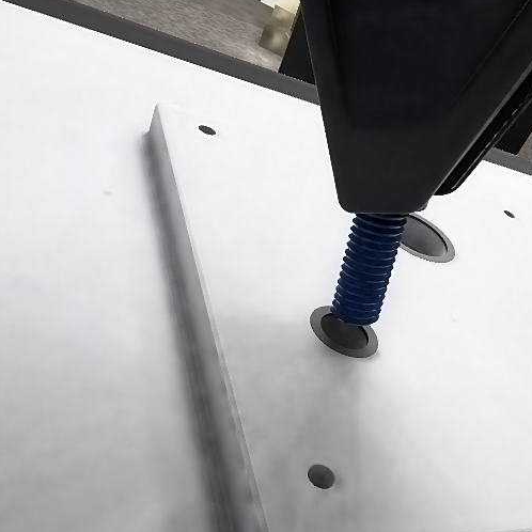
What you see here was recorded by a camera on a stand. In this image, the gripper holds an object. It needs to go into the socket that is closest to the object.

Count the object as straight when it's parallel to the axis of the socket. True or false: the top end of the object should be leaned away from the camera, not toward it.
False
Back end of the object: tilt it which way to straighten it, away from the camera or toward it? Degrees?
Toward the camera, 7°
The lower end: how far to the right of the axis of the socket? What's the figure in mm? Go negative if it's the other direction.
0
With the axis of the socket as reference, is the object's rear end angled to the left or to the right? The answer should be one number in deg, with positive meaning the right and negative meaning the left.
-13
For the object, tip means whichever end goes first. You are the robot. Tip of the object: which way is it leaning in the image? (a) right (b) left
a
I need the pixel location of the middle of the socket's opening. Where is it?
[344, 330]
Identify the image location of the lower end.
[354, 315]
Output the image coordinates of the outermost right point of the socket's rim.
[367, 343]
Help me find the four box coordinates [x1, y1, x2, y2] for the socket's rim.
[320, 312, 368, 349]
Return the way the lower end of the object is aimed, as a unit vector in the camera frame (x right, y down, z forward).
[-0.25, 0.84, 0.48]
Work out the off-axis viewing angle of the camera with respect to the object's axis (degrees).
65
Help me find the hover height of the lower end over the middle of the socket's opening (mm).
3
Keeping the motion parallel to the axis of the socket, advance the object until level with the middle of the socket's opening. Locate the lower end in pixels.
[345, 329]
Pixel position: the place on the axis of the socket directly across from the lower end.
[353, 316]
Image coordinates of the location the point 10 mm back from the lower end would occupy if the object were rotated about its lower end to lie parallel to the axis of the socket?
[380, 268]
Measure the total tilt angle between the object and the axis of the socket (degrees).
15
